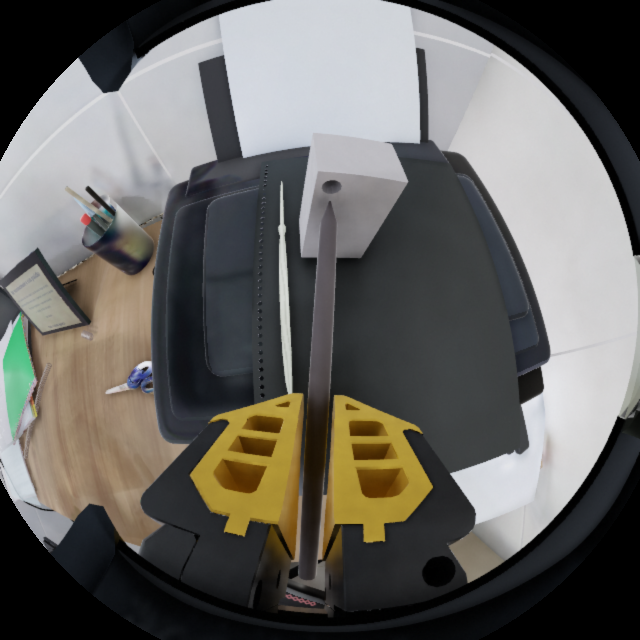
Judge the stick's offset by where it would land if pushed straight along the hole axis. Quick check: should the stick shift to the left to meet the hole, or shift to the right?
It should shift to the right.

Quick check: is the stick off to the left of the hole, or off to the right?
It's off to the left.

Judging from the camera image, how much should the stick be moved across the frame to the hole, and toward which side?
2 mm toward the right

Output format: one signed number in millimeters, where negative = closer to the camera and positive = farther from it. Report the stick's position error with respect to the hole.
9

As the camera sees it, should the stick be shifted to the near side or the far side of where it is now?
the near side

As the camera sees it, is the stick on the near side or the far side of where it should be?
the far side

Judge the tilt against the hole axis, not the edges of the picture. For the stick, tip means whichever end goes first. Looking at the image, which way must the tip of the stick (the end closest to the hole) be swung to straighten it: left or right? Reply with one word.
left

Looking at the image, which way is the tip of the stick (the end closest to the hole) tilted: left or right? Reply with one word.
right
